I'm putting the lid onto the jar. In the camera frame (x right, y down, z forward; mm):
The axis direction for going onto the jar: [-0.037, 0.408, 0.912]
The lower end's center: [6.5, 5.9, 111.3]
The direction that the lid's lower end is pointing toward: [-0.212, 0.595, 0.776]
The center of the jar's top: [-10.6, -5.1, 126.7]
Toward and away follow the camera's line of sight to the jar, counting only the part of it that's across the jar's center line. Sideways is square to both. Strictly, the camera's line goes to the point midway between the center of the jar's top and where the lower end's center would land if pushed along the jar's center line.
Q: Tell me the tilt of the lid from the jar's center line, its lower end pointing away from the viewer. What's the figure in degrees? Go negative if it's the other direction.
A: -14
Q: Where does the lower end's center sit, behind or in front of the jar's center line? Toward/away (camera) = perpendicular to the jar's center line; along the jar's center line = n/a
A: in front
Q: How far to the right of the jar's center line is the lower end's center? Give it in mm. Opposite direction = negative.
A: +17.5
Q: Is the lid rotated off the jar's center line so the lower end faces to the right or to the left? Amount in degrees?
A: left, 10°
